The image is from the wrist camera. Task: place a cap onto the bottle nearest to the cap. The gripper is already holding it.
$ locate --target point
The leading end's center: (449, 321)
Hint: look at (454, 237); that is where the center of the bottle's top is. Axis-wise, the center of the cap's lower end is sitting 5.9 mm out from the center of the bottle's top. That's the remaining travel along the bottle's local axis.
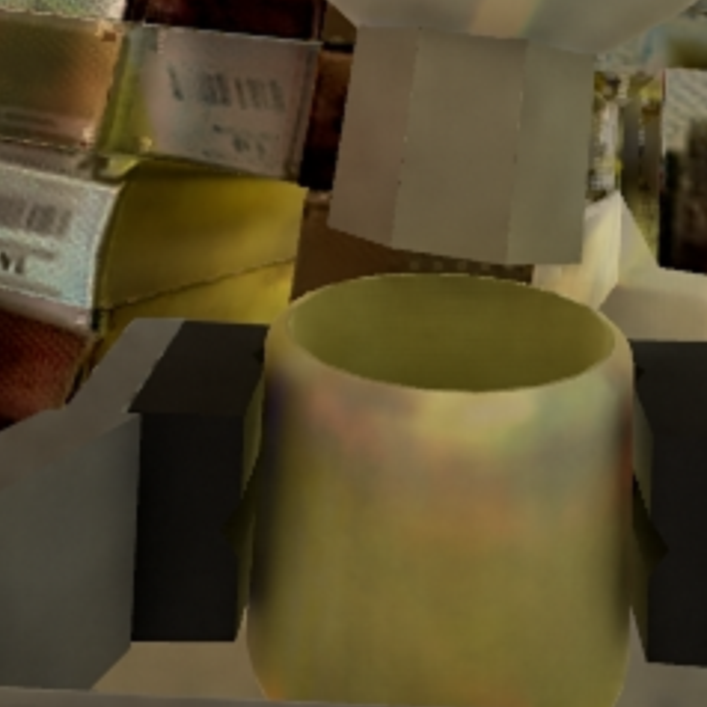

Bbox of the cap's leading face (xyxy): [267, 269, 633, 402]
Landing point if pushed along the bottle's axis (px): (456, 253)
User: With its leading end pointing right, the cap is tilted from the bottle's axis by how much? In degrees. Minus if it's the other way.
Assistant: -5
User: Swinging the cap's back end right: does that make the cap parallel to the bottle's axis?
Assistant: No
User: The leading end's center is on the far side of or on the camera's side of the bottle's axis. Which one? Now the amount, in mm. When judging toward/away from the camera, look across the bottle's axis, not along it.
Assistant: Can't tell exactly from this view: probably between 14 mm to the camera's side and 3 mm to the camera's side. I'd look again from closer, or from another side.
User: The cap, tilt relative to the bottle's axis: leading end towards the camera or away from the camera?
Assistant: Towards
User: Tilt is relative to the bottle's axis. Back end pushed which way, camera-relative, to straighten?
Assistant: Toward the camera.
